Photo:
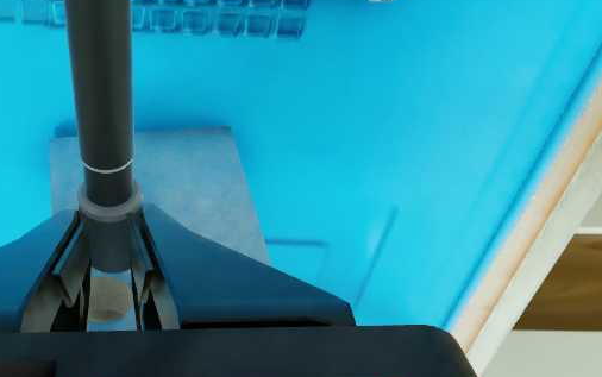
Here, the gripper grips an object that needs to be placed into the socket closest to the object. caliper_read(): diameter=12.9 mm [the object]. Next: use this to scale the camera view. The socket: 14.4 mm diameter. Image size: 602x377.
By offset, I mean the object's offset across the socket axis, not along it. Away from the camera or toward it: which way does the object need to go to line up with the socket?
away
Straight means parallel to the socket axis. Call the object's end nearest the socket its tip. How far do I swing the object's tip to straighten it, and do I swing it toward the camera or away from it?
5°, toward the camera
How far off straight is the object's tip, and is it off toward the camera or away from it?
5°, away from the camera
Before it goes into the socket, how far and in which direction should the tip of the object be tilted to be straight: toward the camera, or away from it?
5° toward the camera
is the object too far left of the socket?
no
